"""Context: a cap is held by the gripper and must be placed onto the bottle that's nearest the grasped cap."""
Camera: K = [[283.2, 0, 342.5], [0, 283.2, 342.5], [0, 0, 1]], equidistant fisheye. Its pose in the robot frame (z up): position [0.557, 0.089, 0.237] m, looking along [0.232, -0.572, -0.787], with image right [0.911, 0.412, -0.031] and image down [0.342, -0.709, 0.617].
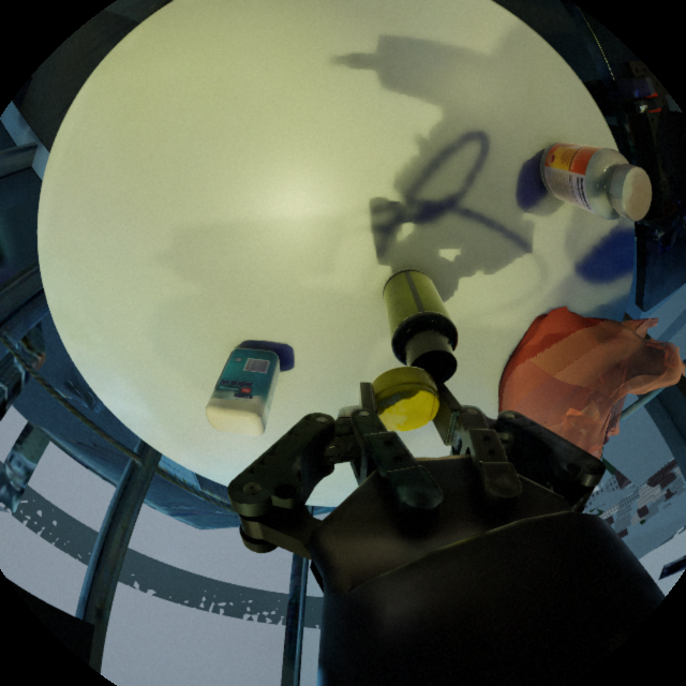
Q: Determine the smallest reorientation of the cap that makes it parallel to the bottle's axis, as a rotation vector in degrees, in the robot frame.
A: [0, -1, 0]
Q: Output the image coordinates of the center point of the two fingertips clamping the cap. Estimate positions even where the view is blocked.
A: [400, 397]
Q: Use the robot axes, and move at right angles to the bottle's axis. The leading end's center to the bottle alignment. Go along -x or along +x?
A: +x
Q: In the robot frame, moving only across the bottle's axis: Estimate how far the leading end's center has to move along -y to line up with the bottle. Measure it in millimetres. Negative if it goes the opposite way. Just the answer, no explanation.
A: -11
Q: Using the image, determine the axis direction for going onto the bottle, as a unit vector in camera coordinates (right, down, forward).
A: [0.03, -0.62, 0.79]
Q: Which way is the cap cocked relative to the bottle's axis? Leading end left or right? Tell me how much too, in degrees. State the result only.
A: Left, 0.8°
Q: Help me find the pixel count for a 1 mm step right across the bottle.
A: 1.5
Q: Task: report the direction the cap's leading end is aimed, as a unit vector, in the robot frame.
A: [-0.02, 0.00, -1.00]
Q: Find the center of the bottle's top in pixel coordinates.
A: [433, 369]
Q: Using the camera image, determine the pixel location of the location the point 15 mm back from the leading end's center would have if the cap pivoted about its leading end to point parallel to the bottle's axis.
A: [405, 410]
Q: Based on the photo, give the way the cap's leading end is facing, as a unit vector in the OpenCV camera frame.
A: [0.01, -0.62, 0.78]
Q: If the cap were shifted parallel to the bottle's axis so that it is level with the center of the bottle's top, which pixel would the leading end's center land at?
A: [398, 370]
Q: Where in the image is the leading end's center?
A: [402, 390]
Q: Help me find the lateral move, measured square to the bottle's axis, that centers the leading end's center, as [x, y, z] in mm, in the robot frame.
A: [20.2, 10.6, 0.0]
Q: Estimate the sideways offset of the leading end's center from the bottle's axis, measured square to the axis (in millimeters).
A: 23 mm
